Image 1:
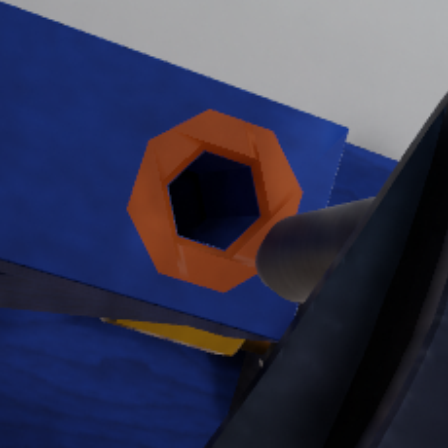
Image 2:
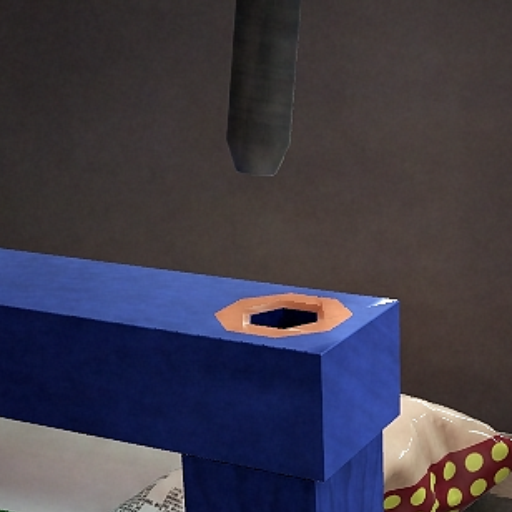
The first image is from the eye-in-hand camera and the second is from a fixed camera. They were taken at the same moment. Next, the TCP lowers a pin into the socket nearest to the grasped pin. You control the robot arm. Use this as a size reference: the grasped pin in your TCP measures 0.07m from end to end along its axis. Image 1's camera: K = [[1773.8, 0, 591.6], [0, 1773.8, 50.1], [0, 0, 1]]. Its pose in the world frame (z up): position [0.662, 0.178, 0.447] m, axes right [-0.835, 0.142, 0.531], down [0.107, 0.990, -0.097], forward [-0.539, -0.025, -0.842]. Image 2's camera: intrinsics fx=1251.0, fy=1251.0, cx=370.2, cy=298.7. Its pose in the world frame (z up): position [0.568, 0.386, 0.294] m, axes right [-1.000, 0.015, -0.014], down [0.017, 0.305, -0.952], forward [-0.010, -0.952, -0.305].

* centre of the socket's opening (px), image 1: (217, 200)
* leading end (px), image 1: (280, 262)
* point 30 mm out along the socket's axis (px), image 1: (309, 193)
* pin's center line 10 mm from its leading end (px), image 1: (322, 254)
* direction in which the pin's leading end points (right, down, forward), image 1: [-0.61, 0.18, 0.77]
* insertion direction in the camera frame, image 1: [-0.53, 0.10, 0.84]
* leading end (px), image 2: (255, 173)
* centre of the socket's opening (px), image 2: (283, 314)
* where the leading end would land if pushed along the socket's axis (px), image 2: (262, 329)
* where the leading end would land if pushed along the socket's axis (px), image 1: (202, 261)

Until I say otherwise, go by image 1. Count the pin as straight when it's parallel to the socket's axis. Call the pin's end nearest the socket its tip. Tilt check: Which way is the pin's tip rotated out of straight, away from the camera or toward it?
The tip is rotated 5.7° toward the camera.

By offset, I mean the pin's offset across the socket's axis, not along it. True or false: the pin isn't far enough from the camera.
True

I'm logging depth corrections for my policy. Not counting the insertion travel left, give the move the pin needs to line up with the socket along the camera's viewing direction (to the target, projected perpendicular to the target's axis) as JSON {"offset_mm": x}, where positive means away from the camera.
{"offset_mm": 2.1}
